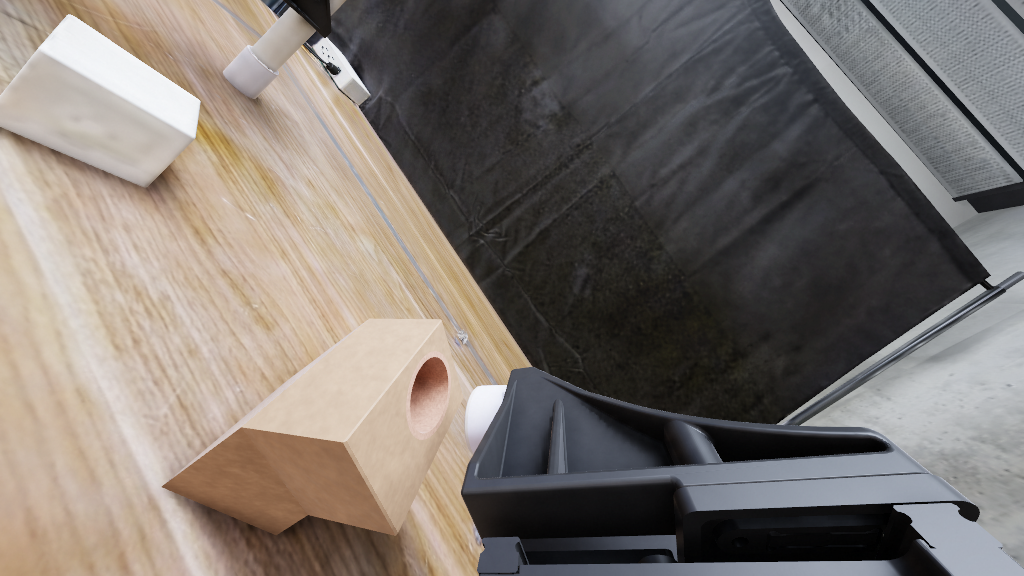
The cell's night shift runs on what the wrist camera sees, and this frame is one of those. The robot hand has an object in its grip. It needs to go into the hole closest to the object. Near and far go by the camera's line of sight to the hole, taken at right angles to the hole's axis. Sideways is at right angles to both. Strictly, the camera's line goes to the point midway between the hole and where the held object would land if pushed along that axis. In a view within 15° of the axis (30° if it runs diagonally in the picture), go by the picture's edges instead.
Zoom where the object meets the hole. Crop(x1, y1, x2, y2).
crop(340, 320, 540, 520)
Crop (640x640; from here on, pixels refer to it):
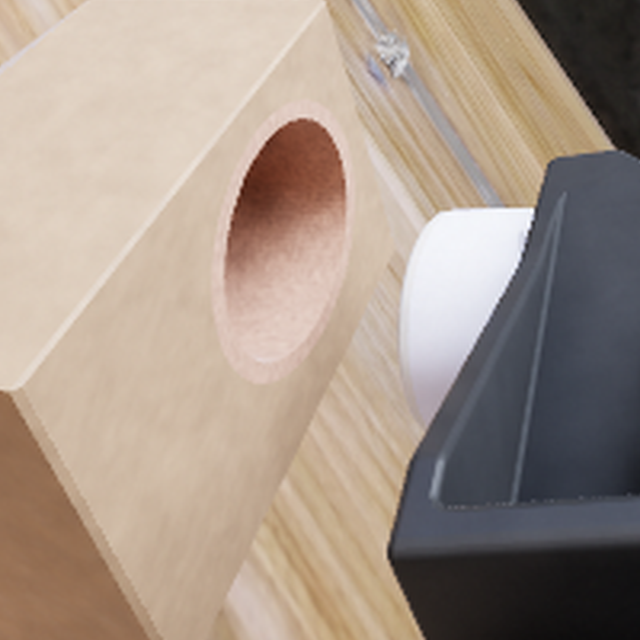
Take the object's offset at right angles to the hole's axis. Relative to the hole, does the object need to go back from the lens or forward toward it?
Forward toward the lens, 11.3 mm.
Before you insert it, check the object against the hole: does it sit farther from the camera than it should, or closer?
Farther
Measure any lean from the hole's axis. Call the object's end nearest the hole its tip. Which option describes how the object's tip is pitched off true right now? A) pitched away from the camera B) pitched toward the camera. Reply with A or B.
A
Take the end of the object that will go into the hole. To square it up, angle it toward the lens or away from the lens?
Toward the lens
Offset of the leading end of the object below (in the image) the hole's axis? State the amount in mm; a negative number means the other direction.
10.3
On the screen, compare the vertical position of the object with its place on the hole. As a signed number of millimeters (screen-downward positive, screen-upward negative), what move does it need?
-10.3 mm
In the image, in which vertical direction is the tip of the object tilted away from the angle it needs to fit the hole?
Down
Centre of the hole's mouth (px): (292, 235)
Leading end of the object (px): (444, 319)
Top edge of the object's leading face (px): (449, 211)
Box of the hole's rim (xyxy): [224, 118, 346, 361]
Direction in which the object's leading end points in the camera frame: [-0.94, 0.12, 0.31]
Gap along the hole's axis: 23.5 mm
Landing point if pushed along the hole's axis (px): (314, 305)
